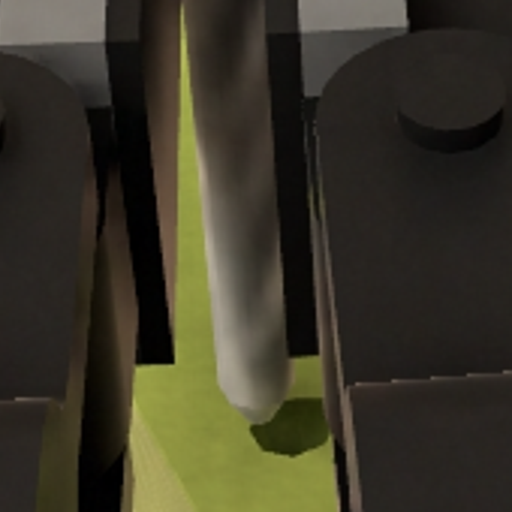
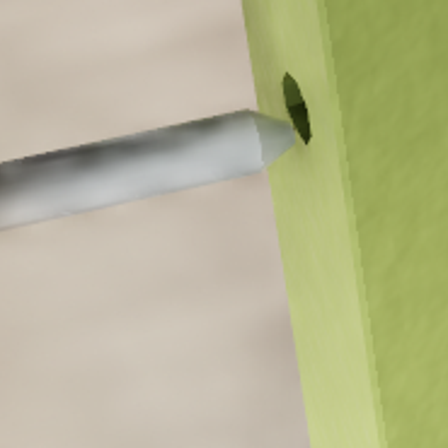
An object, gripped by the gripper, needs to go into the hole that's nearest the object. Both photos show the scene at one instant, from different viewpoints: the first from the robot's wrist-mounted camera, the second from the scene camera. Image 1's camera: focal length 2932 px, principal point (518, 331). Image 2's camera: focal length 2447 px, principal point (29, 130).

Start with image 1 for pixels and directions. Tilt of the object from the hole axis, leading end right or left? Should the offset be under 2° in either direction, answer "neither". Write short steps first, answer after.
Leading end at (259, 414)
30 mm back along its center line: (233, 76)
If it were straight, that would be at (191, 79)
The difference has a component of 41.8 px right
At about 16.21 px/mm, that's 41.8 / 16.21 = 2.6 mm
Its rear end leans asin(2.6 / 30) = 5° that way, so its leading end points left
So: left
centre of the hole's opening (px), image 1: (293, 424)
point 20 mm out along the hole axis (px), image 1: (251, 211)
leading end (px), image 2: (291, 132)
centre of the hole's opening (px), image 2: (296, 108)
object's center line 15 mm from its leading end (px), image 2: (107, 173)
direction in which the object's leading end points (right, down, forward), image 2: [0.97, -0.21, 0.10]
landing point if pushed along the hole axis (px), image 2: (307, 128)
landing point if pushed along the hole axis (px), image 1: (262, 427)

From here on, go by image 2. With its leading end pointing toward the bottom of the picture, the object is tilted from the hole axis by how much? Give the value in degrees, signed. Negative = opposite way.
4
